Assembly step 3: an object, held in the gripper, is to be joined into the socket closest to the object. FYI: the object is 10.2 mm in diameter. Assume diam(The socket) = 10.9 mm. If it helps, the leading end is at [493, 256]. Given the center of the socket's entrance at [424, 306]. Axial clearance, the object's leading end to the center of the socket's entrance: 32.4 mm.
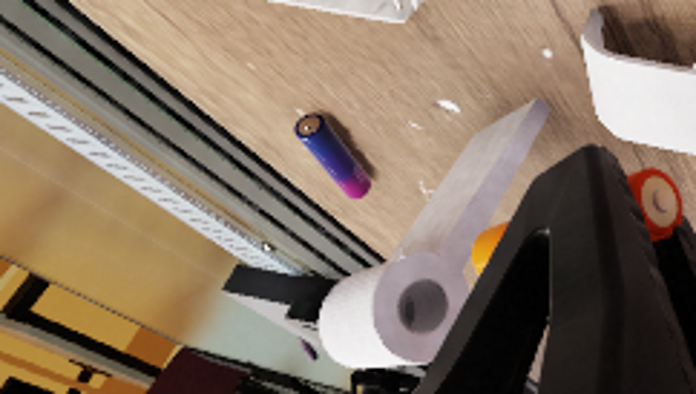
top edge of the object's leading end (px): [487, 228]
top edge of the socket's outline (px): [419, 280]
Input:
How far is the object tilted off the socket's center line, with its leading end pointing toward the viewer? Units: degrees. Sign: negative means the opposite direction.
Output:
+6.3
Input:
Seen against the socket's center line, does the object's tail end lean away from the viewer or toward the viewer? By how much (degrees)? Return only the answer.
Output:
away, 6.3°
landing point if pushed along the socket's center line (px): [424, 276]
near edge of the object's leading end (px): [470, 261]
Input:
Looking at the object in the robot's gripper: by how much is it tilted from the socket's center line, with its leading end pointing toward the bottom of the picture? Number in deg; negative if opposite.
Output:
+1.5
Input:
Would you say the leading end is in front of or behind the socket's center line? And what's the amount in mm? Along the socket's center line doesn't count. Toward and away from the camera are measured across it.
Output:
behind, 1.2 mm
